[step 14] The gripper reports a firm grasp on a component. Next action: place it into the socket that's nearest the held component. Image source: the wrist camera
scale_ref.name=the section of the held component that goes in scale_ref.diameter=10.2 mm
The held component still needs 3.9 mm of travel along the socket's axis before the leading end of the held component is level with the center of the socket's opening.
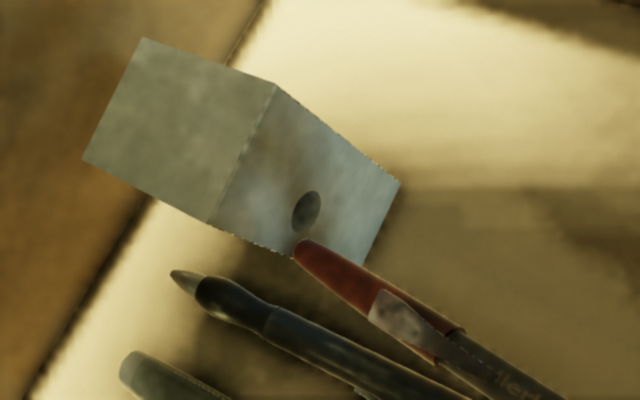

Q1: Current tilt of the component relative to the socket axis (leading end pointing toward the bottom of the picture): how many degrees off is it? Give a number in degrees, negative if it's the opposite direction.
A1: -5
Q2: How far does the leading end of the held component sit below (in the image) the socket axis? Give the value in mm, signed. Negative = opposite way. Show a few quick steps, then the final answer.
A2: Leading end at [303, 250], socket at [306, 212]
Gap along the axis ≈ 3.9 mm
Pushed straight in, it lands at [292, 245]
Its miss has a component of 35.5 px toward the bottom of the picture
Scale that way ≈ 3.55 px/mm
Offset = 35.5 / 3.55 = 10.0 mm
Answer: 10.0
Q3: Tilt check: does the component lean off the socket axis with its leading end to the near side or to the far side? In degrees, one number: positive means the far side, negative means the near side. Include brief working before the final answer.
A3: If it were straight, the component would be seen about 59° from end-on
It's seen about 46° from end-on
Its tail end leans 59 - 46 = 13° to the near side, so its leading end points to the far side
Answer: 13
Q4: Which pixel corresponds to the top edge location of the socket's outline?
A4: [316, 191]
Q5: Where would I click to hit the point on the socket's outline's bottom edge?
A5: [296, 233]
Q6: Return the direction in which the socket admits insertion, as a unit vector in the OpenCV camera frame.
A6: [-0.78, -0.35, 0.52]
